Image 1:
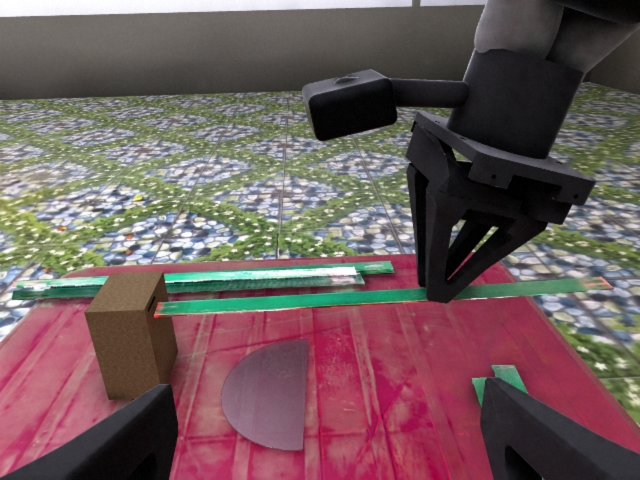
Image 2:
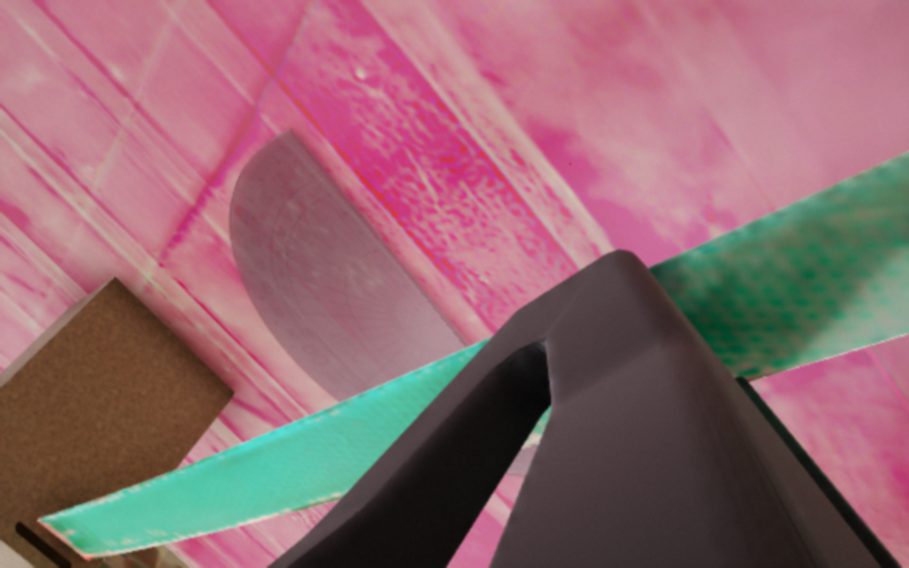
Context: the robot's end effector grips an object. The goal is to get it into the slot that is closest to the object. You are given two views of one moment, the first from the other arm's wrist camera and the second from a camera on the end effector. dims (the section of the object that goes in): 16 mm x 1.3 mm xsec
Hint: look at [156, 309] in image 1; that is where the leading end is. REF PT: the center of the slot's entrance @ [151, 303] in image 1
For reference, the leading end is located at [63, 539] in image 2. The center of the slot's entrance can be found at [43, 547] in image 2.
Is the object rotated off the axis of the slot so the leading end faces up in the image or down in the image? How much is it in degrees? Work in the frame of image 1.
1° down
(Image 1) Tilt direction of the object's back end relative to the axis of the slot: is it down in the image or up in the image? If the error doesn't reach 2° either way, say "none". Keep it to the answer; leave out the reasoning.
none
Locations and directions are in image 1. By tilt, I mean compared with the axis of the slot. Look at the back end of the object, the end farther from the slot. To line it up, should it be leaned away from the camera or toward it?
Toward it
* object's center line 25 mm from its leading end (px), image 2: [101, 524]
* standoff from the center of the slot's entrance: 2.5 mm
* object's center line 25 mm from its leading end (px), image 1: [197, 307]
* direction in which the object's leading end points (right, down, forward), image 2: [-0.63, 0.32, 0.71]
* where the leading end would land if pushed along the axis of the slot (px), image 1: [151, 309]
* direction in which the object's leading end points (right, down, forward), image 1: [-0.99, 0.05, -0.10]
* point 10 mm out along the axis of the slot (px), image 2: [58, 545]
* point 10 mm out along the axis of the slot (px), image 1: [168, 302]
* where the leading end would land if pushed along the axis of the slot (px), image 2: [59, 540]
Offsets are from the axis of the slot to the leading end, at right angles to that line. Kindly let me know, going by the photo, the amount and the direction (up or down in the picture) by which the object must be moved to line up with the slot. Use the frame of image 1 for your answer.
Up, 3.9 mm
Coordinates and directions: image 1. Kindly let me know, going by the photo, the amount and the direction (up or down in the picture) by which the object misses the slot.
Down, 3.9 mm
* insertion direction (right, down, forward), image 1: [-1.00, 0.04, -0.03]
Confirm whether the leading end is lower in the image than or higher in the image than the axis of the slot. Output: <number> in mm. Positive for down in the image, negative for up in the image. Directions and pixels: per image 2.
-1.1
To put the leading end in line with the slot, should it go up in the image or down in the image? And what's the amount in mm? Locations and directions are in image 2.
1.1 mm down
